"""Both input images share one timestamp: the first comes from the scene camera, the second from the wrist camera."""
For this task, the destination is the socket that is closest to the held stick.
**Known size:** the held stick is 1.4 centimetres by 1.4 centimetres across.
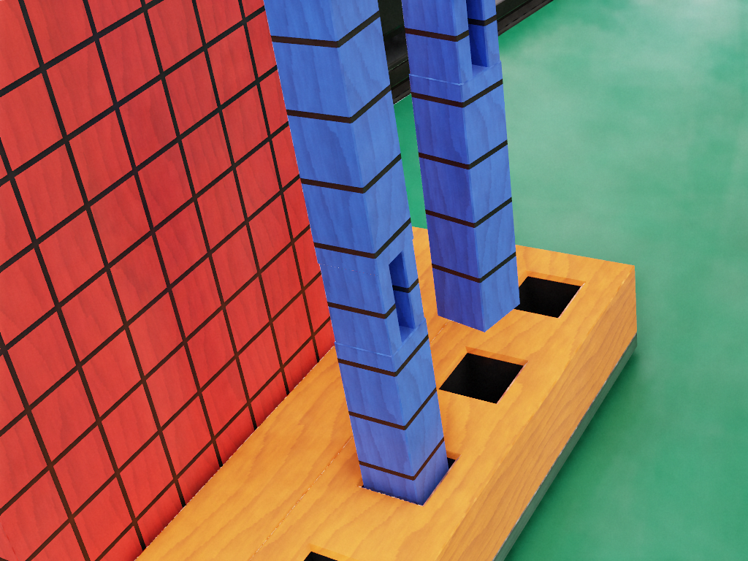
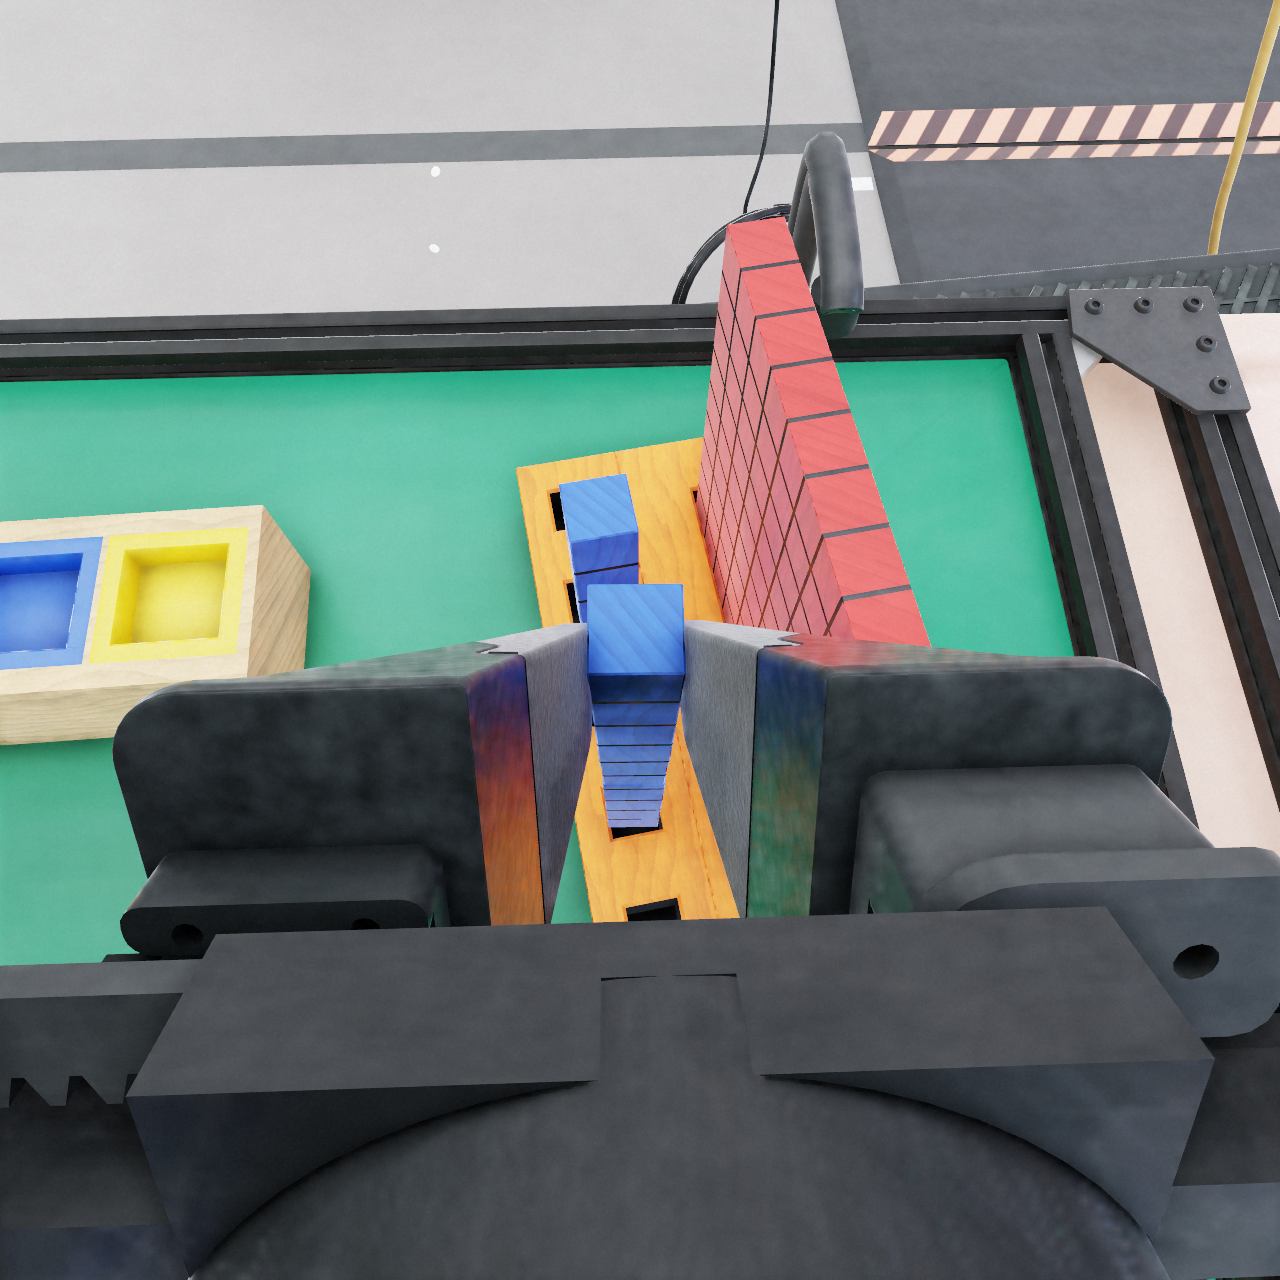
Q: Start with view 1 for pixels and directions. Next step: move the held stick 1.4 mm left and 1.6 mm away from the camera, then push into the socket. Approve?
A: Not yet. That move goes the wrong way. Tilt the held stick's back end 2.1 degrees toward the camera, pivoting on its leading end. Roll it 10.4 degrees counterclockwise, as seen from its back end. Shift the held stick 1.4 mm left and 1.6 mm toward the camera. Then slide it straight in.
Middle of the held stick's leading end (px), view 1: [478, 310]
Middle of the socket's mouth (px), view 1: [480, 374]
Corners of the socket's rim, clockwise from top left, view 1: [466, 347], [526, 361], [496, 402], [435, 387]
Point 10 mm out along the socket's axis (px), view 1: [476, 341]
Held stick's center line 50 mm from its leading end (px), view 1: [459, 113]
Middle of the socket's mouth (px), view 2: [633, 808]
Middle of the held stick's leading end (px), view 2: [632, 802]
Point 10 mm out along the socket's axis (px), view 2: [633, 801]
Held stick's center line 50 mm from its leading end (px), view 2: [633, 764]
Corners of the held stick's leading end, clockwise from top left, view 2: [608, 778], [656, 778], [657, 826], [608, 827]
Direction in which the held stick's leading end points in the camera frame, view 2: [-0.01, 0.35, 0.94]
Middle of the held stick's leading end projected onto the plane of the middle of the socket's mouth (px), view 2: [633, 815]
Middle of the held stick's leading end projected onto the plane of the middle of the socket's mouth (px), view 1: [486, 369]
